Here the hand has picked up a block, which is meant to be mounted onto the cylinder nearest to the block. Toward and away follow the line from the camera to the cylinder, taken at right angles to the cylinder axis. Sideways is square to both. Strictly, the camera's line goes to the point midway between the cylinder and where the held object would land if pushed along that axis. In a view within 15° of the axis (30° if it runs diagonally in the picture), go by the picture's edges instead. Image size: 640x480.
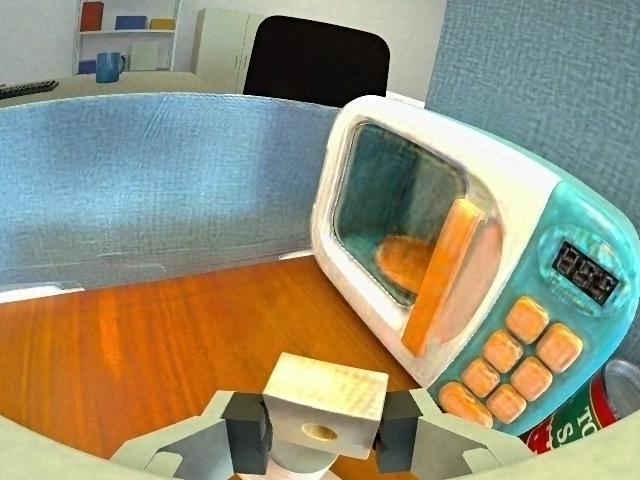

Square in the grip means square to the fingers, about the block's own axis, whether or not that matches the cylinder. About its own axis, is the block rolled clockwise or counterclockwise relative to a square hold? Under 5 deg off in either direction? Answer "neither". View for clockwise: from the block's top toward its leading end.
clockwise
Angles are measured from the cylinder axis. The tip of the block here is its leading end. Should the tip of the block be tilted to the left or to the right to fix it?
The tip should be tilted to the left.
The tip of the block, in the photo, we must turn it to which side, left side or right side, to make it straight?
left
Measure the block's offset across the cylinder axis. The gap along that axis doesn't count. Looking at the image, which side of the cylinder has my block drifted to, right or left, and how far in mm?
Right, 6 mm
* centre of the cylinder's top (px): [302, 436]
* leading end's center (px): [325, 431]
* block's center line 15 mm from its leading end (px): [326, 410]
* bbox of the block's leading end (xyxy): [274, 402, 375, 460]
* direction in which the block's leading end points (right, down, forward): [0.00, 0.85, 0.53]
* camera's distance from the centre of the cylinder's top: 12.0 cm
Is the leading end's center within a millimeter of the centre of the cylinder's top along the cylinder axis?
no
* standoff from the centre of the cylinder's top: 12 mm
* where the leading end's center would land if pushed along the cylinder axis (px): [317, 444]
